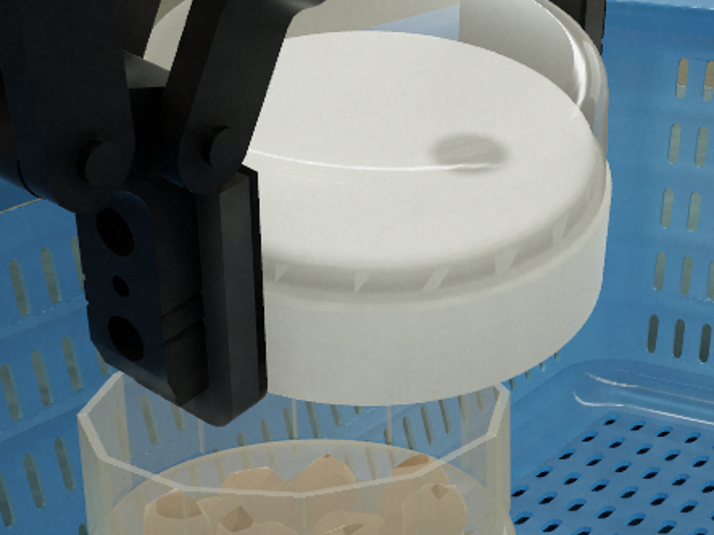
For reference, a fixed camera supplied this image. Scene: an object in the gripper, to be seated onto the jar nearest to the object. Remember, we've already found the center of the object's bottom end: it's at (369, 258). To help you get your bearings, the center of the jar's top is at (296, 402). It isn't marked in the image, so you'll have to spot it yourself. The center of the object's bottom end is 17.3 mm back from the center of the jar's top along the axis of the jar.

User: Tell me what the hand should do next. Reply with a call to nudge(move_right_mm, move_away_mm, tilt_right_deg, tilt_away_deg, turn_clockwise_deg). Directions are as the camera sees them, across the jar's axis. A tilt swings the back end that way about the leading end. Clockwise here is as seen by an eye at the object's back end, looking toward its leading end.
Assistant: nudge(-11.4, -12.4, -1, 17, 0)
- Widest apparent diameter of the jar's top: 425 px
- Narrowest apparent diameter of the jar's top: 165 px
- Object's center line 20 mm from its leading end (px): (369, 141)
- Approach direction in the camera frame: [0.02, 0.94, 0.35]
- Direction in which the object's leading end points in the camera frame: [-0.03, 0.80, 0.60]
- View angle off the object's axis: 55°
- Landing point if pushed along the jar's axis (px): (372, 367)
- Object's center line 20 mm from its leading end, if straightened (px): (365, 126)
